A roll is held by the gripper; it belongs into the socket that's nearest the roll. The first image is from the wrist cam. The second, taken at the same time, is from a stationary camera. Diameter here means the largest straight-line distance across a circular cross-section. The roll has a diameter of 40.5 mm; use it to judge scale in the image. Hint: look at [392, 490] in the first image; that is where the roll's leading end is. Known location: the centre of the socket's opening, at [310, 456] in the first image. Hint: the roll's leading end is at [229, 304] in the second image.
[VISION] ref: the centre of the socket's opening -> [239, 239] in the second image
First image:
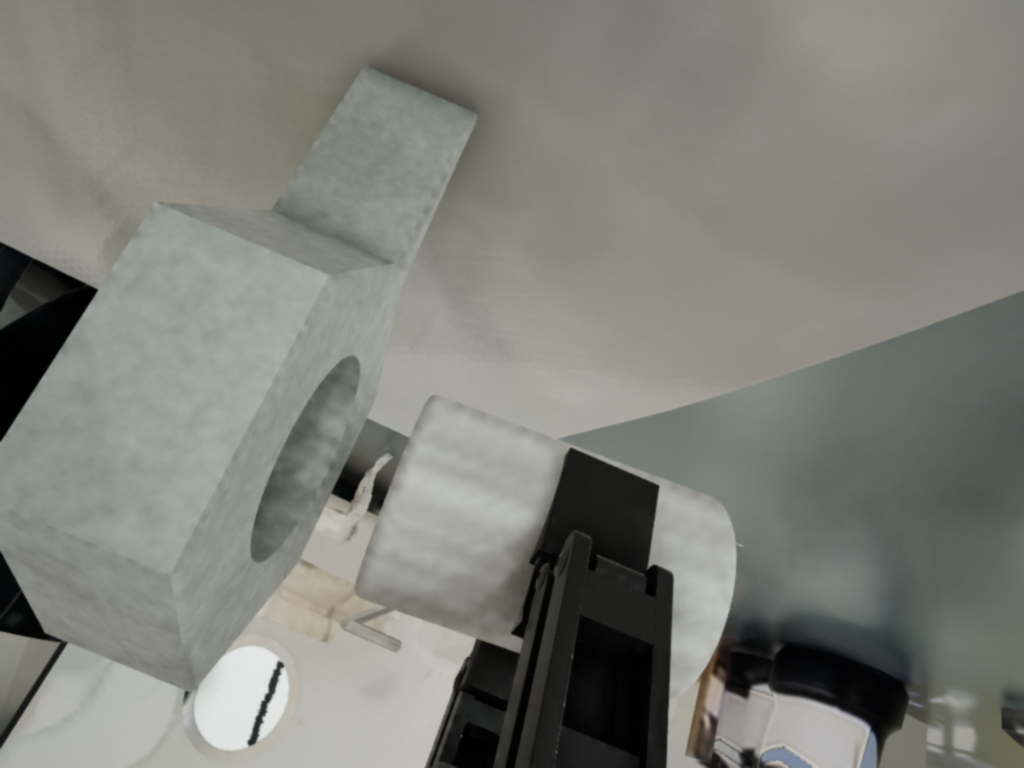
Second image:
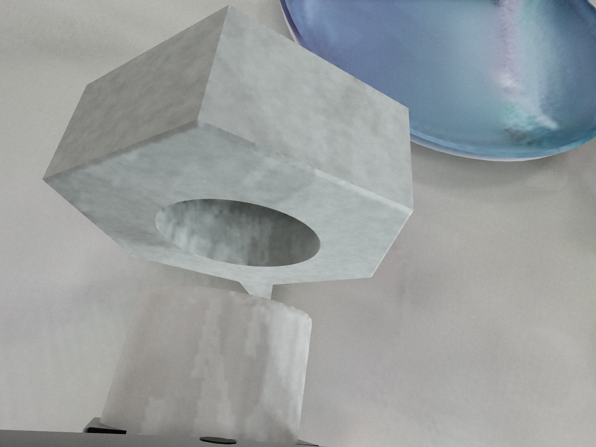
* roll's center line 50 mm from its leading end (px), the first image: [631, 576]
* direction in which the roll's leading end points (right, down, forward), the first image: [-0.93, -0.35, -0.07]
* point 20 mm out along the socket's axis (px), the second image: [225, 316]
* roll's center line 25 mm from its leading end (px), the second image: [204, 420]
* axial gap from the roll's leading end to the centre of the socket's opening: 17.1 mm
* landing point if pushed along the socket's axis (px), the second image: [240, 239]
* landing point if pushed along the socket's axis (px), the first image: [310, 456]
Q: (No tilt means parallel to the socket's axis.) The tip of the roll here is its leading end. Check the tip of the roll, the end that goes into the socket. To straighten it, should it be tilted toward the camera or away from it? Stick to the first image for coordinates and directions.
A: Away from it
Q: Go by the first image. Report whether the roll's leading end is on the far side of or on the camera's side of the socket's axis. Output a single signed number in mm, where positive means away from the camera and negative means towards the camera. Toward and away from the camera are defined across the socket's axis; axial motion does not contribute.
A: -0.4
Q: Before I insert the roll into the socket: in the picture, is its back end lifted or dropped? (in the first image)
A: Lifted
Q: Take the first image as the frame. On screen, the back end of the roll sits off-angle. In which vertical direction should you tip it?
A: Down
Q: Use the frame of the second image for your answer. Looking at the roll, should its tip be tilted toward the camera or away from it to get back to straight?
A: away
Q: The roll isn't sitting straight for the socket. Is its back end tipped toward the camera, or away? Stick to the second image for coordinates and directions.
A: Away
